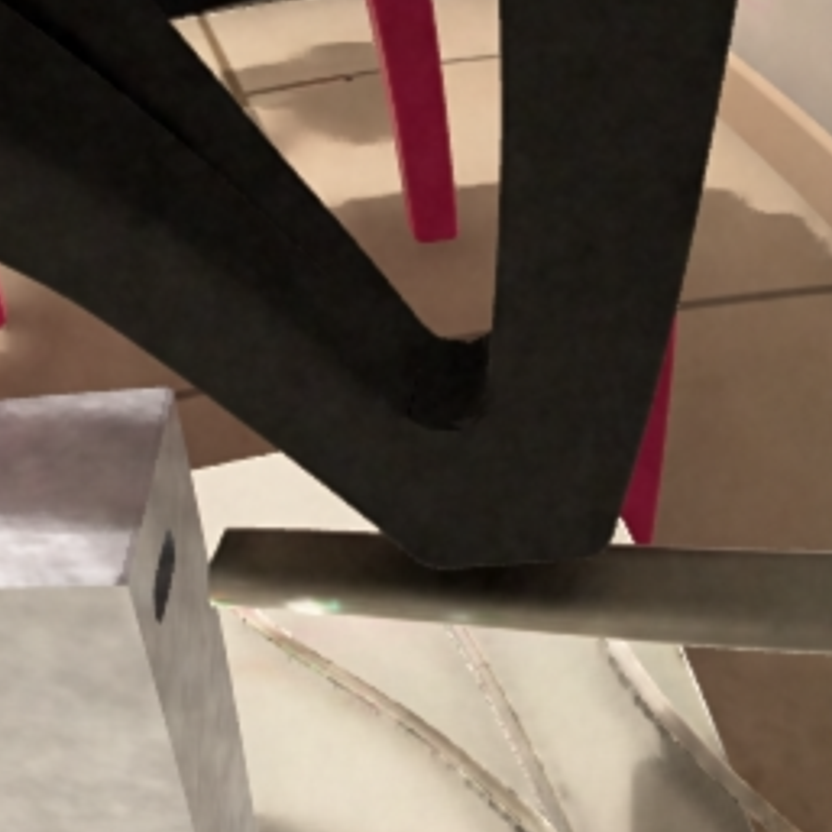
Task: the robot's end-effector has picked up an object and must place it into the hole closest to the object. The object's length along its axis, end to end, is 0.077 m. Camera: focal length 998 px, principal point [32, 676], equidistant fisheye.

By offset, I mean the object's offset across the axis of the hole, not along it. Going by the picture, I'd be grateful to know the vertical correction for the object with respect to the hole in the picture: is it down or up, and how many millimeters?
Down, 0.7 mm
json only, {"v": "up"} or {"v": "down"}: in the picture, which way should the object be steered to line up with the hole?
{"v": "down"}
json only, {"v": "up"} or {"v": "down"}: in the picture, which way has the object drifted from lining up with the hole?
{"v": "up"}
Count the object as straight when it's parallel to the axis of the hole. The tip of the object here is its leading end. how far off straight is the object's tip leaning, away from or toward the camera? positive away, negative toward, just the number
+4°
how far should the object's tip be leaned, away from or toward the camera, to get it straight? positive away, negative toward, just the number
-4°
